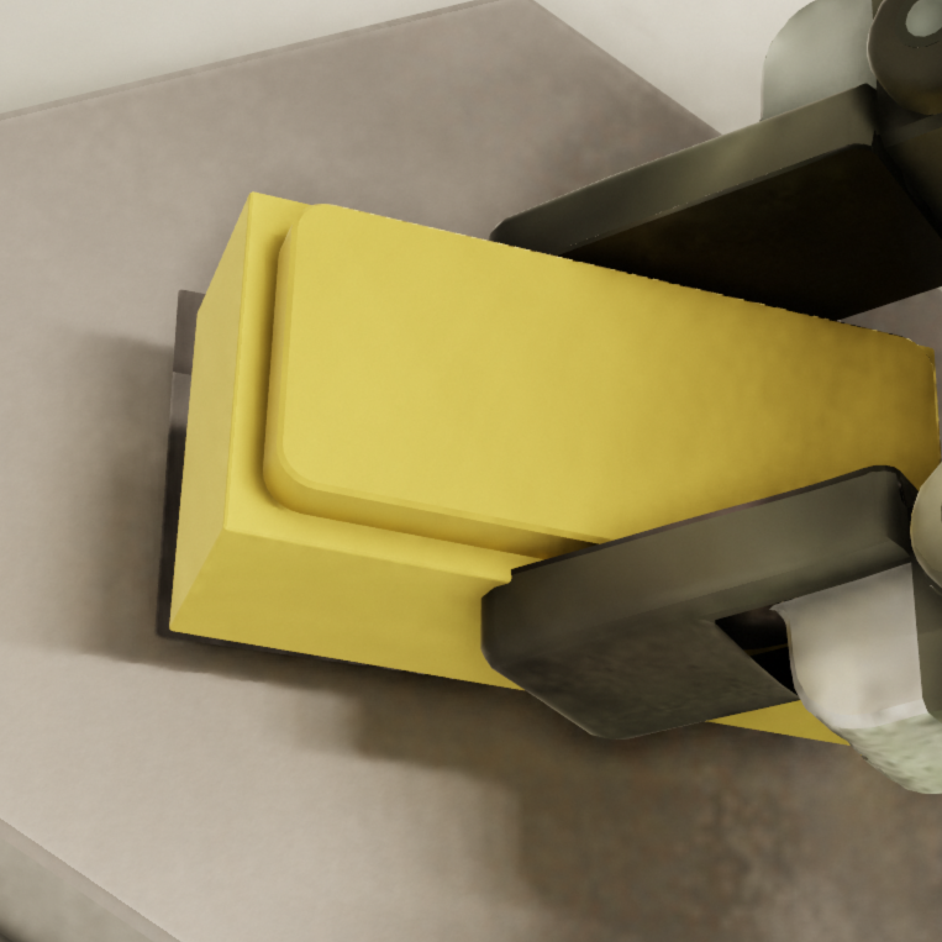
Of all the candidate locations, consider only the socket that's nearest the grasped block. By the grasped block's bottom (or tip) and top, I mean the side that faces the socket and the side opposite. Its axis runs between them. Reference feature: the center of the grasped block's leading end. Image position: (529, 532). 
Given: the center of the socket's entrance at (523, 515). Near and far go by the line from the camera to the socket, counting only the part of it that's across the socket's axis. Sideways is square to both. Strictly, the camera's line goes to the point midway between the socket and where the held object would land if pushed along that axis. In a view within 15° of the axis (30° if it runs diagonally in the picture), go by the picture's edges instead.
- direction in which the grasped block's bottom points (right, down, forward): [-0.35, 0.39, 0.86]
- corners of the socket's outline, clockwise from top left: (178, 288), (837, 413), (861, 736), (154, 635)
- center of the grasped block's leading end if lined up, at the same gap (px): (548, 480)
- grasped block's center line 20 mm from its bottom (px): (612, 426)
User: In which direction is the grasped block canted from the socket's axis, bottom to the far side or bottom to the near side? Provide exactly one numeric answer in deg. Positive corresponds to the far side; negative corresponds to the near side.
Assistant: 0
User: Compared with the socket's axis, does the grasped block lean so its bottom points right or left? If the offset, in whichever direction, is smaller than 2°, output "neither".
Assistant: neither
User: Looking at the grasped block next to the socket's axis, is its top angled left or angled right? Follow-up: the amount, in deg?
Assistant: right, 1°
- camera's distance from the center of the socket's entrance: 22.3 cm
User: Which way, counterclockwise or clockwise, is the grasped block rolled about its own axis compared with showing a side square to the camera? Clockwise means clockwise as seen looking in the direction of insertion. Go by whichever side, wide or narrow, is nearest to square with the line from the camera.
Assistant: counterclockwise
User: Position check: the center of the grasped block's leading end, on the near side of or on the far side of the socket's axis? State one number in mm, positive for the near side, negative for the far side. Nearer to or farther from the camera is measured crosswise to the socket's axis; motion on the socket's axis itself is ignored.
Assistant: 6.0
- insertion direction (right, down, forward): [-0.33, 0.40, 0.85]
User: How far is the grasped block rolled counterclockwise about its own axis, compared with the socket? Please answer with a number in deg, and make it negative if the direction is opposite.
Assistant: -1
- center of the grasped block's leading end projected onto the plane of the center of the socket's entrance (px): (504, 566)
